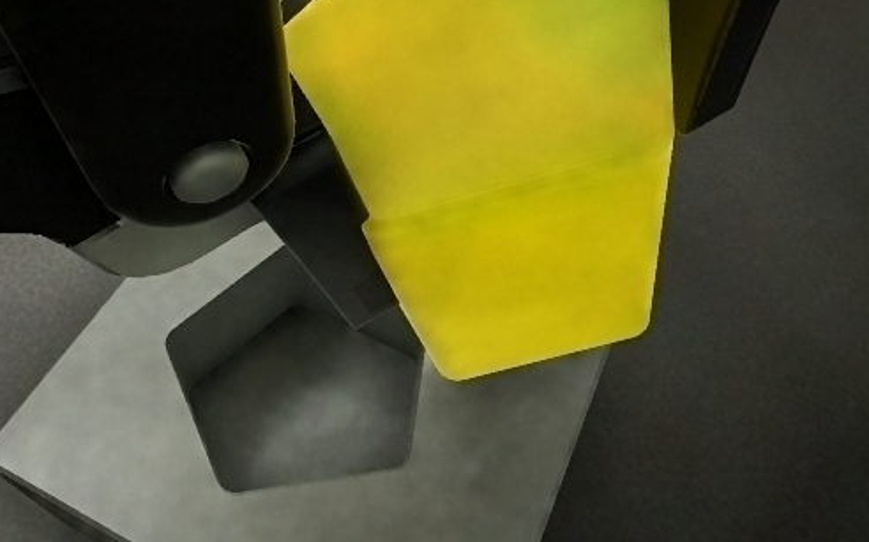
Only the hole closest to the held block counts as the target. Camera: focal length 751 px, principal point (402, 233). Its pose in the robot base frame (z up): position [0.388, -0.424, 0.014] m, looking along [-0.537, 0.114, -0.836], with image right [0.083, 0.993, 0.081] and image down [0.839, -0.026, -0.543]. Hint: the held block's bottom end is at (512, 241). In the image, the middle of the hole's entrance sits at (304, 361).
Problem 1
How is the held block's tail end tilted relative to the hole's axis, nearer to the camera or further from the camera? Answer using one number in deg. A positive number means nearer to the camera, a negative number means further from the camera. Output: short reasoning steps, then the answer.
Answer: If it were straight, the held block would be seen about 35° from end-on
It's seen about 29° from end-on
Its tail end leans 35 - 29 = 6° nearer to the camera, so its leading end points further from the camera
Answer: +6
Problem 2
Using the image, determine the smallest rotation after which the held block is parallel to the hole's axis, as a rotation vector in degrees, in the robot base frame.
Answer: [-18, -2, 0]
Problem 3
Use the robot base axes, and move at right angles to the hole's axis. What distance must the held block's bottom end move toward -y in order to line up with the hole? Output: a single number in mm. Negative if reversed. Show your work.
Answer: Move to the right ≈ -27.3 mm, along [0.23, 0.97, 0.00]
Move further from the camera ≈ -10.2 mm, along [-0.97, 0.23, 0.00]
y: -27.3 × 0.97 + -10.2 × 0.23 = -28.8 mm
Answer: +28.8
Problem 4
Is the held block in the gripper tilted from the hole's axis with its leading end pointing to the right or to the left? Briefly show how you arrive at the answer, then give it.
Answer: Leading end at (512, 241)
30 mm back along its center line: (481, 102)
If it were straight, that would be at (571, 86)
The difference has a component of 85.8 px to the left
At about 9.75 px/mm, that's 85.8 / 9.75 = 8.8 mm
Its tail end leans asin(8.8 / 30) = 17° that way, so its leading end points to the right
Answer: Right
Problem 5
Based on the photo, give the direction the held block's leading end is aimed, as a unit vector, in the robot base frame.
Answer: [-0.03, 0.31, -0.95]
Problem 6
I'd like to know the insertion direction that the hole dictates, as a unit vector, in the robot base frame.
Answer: [0.00, 0.00, -1.00]
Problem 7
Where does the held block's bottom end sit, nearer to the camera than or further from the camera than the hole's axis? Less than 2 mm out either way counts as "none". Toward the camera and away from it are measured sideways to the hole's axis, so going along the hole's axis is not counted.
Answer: Further
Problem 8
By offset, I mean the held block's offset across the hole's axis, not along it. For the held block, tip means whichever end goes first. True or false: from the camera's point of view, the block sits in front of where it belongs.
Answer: False
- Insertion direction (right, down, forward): [-0.08, 0.54, 0.84]
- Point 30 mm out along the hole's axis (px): (298, 267)
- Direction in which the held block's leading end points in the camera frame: [0.23, 0.49, 0.84]
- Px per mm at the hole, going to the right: 6.2
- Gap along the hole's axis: 29.0 mm
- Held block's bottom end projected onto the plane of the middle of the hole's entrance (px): (477, 333)
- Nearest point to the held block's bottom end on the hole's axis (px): (298, 271)
